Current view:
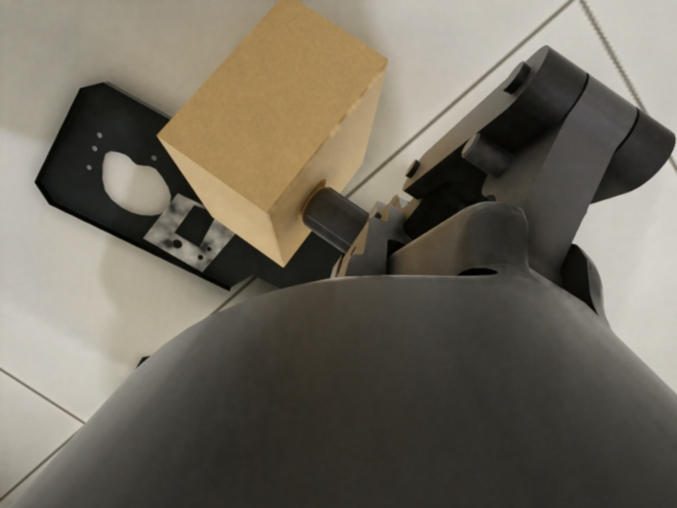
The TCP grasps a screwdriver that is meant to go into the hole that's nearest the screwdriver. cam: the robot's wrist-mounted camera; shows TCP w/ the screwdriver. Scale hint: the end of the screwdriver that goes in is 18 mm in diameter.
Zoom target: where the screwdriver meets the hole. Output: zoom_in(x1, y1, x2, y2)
zoom_in(260, 150, 390, 280)
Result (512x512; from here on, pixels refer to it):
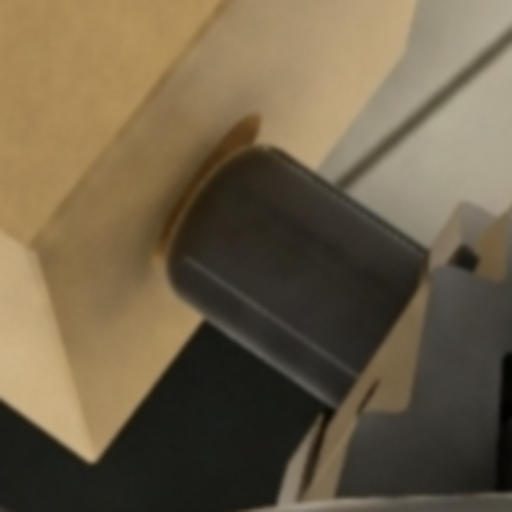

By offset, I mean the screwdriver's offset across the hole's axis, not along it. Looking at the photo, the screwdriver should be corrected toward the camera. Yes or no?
No

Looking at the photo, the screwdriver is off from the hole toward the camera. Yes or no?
Yes

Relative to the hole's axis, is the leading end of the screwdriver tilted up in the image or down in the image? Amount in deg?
0°

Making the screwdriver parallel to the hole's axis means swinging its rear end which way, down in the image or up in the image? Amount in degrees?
0°

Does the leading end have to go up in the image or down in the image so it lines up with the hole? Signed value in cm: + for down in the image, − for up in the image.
-0.15

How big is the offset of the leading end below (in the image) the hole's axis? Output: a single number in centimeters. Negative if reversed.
0.15

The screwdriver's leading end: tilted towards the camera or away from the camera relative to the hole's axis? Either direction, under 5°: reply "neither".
neither

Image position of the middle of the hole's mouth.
(207, 190)

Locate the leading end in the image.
(201, 205)

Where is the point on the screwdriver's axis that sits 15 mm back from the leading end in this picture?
(325, 289)

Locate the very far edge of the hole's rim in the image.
(221, 200)

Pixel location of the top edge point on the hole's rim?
(260, 112)

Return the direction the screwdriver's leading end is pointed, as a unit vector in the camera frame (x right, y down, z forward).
[-0.82, -0.57, 0.11]

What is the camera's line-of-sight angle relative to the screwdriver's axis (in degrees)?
77

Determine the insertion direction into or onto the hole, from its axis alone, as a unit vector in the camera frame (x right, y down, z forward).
[-0.81, -0.57, 0.09]

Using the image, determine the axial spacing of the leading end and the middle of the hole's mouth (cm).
0.13

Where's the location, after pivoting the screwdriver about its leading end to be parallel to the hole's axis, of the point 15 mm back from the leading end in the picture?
(324, 291)

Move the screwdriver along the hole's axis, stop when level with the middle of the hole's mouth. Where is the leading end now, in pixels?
(190, 197)
